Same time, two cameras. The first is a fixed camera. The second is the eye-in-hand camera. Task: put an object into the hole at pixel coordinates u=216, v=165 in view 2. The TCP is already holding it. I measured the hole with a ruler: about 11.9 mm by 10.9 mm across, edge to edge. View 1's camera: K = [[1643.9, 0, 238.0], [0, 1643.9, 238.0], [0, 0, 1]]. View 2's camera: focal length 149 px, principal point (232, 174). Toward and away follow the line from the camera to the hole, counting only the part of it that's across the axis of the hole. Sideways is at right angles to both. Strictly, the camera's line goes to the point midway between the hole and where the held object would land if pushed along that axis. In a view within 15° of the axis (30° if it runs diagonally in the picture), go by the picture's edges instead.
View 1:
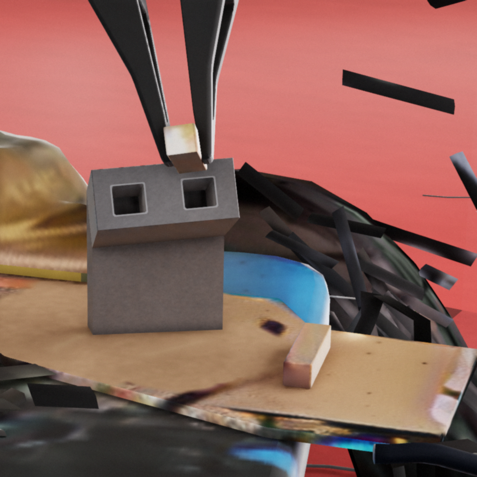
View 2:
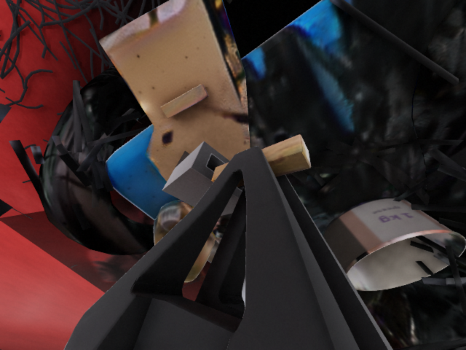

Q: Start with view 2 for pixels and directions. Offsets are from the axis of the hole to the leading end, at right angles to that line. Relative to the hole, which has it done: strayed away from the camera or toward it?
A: toward
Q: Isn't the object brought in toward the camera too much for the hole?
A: Yes
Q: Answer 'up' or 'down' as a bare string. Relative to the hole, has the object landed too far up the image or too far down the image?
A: down
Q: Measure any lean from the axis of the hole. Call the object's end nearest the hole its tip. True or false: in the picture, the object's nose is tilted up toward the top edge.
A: True
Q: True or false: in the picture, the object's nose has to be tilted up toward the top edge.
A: False
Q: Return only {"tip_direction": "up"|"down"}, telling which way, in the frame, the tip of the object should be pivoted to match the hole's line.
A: {"tip_direction": "down"}
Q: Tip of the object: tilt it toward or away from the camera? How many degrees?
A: Away, 7°
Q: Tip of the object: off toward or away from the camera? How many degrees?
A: Toward, 7°
